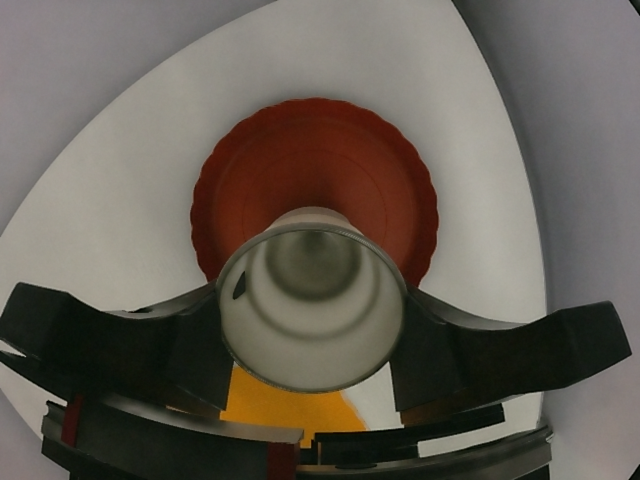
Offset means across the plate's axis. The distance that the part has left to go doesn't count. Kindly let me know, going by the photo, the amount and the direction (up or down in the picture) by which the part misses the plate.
Down, 17.5 mm
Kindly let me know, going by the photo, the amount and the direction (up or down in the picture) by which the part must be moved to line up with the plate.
Up, 17.5 mm
